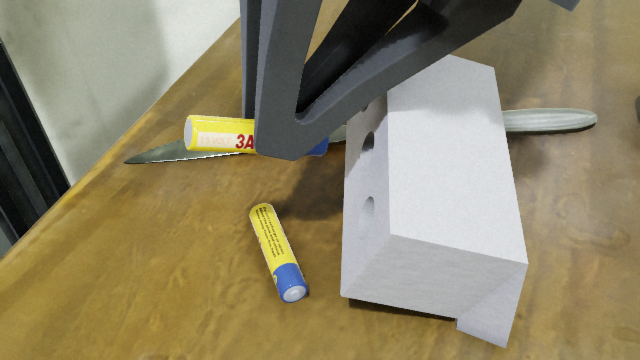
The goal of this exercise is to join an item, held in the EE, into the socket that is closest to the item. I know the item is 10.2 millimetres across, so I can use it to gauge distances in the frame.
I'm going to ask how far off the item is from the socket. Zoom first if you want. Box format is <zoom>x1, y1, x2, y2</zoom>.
<zoom>180, 20, 420, 260</zoom>
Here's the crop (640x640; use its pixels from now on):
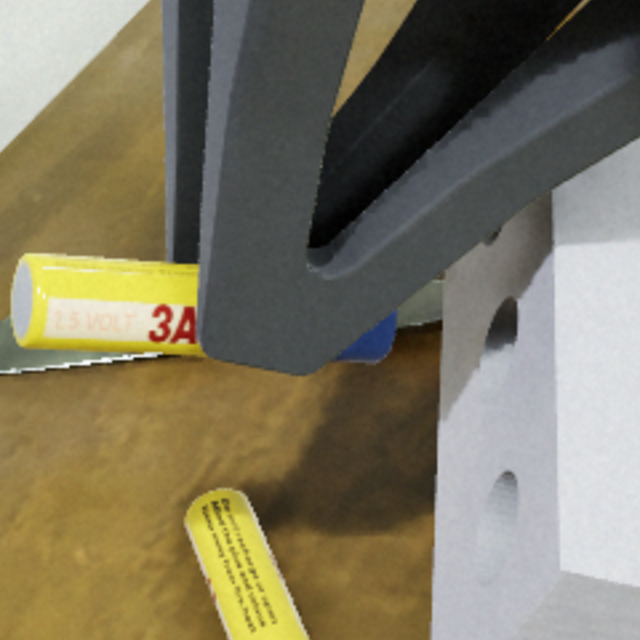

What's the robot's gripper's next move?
Tilt the item's back end 9° toward the top of the picture and 17° away from the viewer, pivoting on its leading end. Then slide it straight in.

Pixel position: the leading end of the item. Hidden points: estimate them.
[385, 321]

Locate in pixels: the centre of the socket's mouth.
[498, 349]

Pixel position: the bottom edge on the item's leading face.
[380, 363]

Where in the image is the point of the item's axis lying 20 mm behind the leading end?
[230, 312]

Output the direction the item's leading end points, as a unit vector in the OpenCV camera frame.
[0.88, 0.02, 0.47]

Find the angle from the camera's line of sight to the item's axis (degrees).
62

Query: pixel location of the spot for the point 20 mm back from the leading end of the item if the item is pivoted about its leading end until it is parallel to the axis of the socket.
[223, 281]
